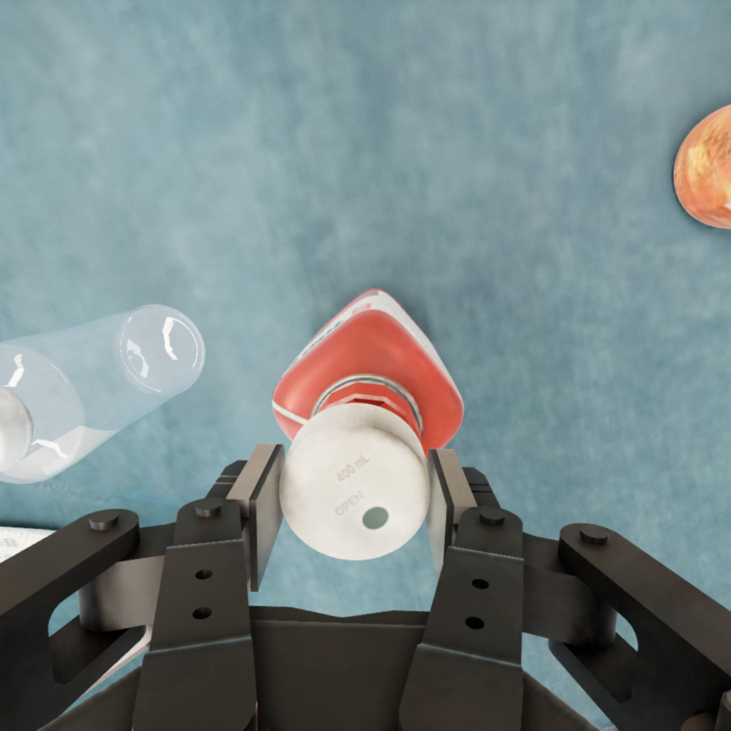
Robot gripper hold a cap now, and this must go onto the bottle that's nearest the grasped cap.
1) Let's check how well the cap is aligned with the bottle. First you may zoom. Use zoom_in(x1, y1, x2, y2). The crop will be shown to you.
zoom_in(210, 300, 470, 560)
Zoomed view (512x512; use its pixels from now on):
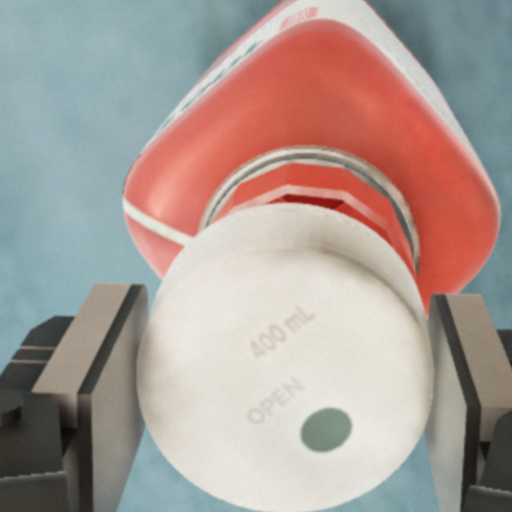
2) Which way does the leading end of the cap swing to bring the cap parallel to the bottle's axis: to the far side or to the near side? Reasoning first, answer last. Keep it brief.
Leading end at (289, 329)
10 mm back along its center line: (286, 361)
If it were straight, that would be at (286, 357)
The difference has a component of 4.1 px to the far side
At about 6.66 px/mm, that's 4.1 / 6.66 = 0.6 mm
Its tail end leans asin(0.6 / 10) = 3° that way, so its leading end points to the near side
Answer: far side
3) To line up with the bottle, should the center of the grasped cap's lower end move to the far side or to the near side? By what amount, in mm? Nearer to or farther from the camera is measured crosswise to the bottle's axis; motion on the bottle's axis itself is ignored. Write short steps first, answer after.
Leading end at (289, 329), bottle at (303, 292)
Gap along the axis ≈ 7.5 mm
Pushed straight on, it lands at (290, 311)
Its miss has a component of 19.8 px to the far side
Scale that way ≈ 6.09 px/mm
Offset = 19.8 / 6.09 = 3.3 mm
Answer: near side, 3.3 mm
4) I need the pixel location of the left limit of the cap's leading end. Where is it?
(153, 318)
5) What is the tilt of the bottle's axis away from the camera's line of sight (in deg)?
20°
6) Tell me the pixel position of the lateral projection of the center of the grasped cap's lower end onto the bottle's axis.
(302, 310)
